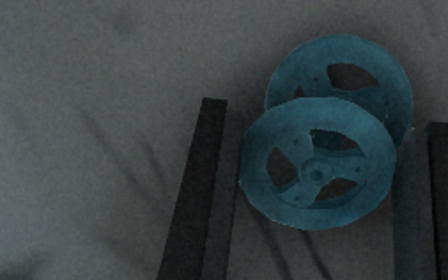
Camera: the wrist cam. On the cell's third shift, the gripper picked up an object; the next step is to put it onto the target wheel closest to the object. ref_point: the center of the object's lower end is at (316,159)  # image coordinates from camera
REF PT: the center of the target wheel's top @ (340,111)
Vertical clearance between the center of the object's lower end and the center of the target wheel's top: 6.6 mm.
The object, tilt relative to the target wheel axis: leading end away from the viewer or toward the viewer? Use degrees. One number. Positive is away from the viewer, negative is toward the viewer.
-17.3
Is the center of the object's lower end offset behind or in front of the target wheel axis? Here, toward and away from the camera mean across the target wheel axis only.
Behind
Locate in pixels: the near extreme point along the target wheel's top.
(332,38)
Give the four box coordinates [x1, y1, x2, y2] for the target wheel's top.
[267, 38, 412, 179]
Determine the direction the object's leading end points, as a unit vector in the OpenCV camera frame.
[-0.03, -0.53, 0.85]
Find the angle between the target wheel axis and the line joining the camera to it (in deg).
15.7°
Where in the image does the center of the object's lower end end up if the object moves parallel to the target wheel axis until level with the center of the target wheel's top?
(315,147)
